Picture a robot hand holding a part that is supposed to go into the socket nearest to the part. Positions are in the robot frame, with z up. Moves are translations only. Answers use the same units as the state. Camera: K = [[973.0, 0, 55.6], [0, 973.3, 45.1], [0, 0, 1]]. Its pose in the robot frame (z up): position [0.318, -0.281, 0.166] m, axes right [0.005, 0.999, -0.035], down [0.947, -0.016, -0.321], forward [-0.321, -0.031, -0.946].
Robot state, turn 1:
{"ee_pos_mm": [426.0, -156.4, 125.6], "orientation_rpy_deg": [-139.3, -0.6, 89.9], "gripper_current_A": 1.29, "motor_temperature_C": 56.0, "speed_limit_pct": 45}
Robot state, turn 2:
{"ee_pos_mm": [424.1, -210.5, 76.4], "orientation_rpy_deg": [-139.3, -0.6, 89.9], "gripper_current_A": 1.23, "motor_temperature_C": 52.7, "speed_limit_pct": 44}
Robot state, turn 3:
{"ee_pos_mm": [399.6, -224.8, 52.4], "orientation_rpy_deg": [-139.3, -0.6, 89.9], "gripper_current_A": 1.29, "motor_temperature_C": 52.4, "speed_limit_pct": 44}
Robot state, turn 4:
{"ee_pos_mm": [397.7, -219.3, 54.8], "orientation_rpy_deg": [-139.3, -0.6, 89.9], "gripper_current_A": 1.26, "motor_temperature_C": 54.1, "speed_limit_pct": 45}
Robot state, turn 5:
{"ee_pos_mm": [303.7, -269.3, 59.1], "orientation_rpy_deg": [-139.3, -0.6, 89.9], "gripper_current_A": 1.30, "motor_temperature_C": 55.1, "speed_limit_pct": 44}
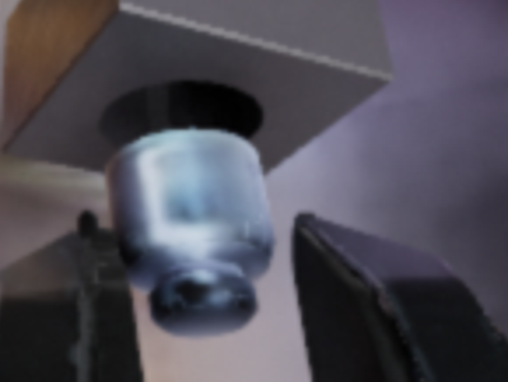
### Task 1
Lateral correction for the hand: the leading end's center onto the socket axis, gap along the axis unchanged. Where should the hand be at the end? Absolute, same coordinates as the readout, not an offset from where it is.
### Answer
[303.9, -268.8, 58.3]

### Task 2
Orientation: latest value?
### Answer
[-139.3, -0.6, 89.9]
